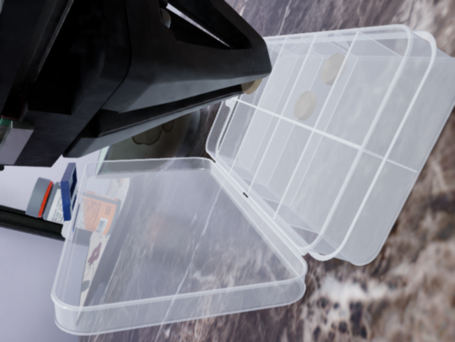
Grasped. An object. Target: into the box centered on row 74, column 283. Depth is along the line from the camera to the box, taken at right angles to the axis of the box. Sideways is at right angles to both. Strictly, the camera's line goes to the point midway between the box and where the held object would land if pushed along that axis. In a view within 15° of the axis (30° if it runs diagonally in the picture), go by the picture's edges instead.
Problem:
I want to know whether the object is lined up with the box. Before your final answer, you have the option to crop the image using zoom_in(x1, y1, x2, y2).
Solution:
zoom_in(190, 20, 380, 210)
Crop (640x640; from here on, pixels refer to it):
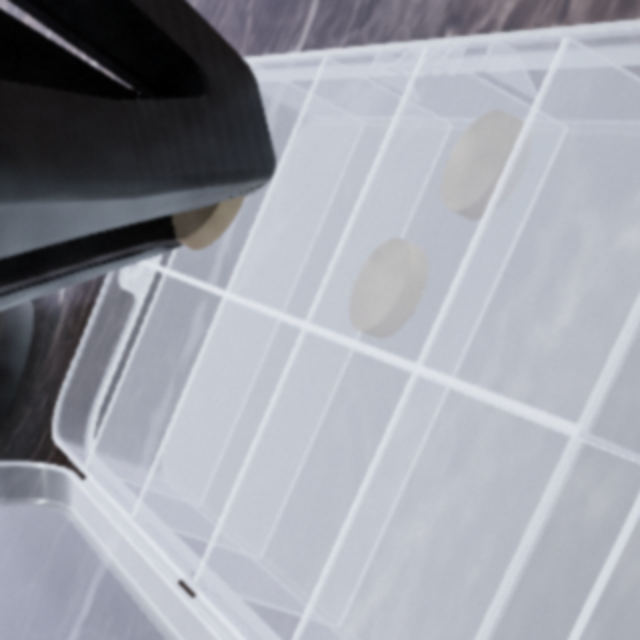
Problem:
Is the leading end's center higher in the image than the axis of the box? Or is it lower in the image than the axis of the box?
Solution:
lower
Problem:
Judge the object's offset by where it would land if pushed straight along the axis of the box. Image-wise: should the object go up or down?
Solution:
Up
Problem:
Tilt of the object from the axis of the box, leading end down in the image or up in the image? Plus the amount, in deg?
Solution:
down, 7°
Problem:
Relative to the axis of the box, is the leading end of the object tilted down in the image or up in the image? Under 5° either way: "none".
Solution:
down
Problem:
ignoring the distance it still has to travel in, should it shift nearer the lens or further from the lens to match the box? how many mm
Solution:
nearer the lens, 14.0 mm
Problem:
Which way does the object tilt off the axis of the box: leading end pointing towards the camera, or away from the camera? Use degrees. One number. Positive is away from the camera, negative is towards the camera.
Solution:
7
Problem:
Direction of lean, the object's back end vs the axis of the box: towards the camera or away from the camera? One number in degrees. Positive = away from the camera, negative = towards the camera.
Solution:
-7
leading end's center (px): (225, 212)
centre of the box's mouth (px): (316, 181)
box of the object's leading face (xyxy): [194, 169, 257, 255]
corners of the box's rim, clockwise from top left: (326, 57), (422, 49), (305, 320), (227, 291)
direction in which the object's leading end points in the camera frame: [0.79, 0.37, 0.49]
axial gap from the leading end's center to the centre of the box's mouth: 3.5 mm
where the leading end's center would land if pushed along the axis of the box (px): (248, 222)
